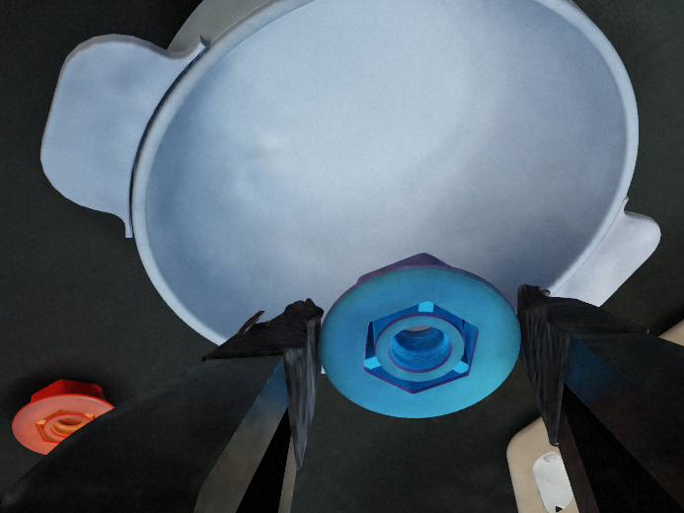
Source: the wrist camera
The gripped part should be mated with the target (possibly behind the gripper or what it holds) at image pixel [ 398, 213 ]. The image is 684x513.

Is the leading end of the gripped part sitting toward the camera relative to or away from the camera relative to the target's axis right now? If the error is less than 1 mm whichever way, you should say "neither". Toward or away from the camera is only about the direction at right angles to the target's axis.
Toward
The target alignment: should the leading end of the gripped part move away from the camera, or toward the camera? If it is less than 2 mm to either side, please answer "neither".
Away
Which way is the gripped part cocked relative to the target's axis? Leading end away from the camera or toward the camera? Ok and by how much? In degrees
Away, 11°
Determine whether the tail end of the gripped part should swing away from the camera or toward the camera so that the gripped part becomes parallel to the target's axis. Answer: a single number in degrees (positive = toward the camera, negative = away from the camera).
-11
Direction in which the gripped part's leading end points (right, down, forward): [-0.03, -0.61, 0.79]
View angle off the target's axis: 43°
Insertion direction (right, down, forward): [-0.21, -0.70, 0.68]
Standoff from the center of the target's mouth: 37.6 mm
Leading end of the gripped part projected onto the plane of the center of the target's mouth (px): [374, 187]
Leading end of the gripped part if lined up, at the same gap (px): [441, 332]
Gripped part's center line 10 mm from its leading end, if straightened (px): [429, 347]
